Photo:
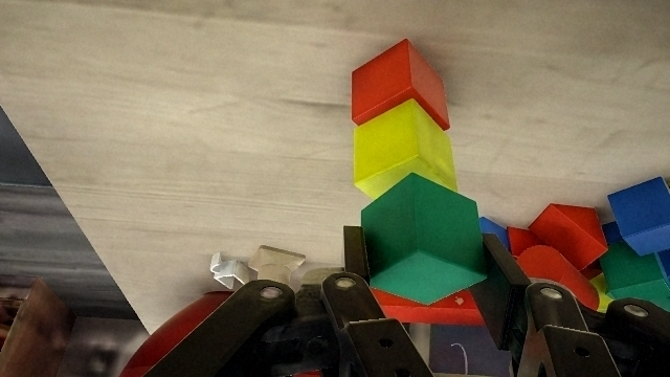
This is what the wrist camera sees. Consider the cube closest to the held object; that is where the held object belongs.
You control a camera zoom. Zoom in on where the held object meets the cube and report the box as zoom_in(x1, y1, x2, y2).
zoom_in(300, 90, 540, 330)
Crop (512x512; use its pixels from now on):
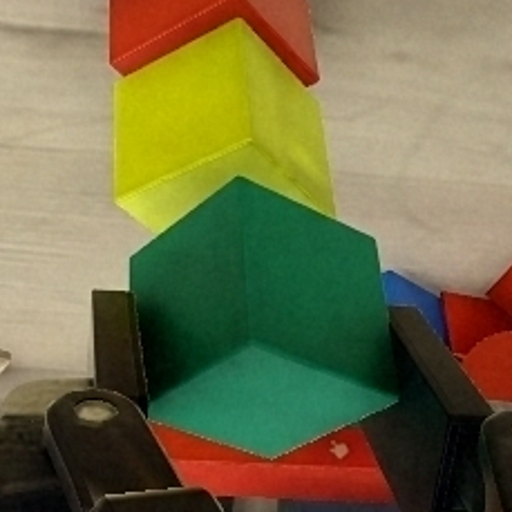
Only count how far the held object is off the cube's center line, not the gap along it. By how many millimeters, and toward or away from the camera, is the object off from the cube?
6.3 mm toward the camera.
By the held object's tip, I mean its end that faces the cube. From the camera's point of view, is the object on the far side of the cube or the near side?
The near side
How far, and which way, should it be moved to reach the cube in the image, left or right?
3.5 mm left
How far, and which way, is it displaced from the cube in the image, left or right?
3.5 mm right
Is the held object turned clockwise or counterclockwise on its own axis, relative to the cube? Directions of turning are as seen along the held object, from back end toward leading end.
counterclockwise
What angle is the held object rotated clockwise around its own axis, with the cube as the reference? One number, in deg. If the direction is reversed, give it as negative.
-17
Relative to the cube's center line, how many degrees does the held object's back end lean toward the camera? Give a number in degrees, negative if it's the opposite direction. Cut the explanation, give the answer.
0
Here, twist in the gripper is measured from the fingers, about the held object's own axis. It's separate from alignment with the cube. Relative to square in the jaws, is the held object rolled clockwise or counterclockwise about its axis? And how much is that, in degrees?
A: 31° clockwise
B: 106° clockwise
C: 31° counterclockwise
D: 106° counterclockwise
A
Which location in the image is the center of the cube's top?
(226,213)
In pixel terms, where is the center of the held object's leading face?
(249,246)
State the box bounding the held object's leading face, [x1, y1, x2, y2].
[126, 171, 377, 309]
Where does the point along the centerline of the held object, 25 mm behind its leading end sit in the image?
(260,382)
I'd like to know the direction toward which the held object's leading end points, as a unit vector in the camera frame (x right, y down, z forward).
[0.03, -0.81, 0.59]
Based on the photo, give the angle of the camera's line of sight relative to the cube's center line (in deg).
55°
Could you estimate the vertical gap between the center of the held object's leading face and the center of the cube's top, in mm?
11.5 mm
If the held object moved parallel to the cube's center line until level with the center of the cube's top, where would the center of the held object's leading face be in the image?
(244,191)
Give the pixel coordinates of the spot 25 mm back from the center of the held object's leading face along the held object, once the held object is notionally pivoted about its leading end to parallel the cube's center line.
(261,383)
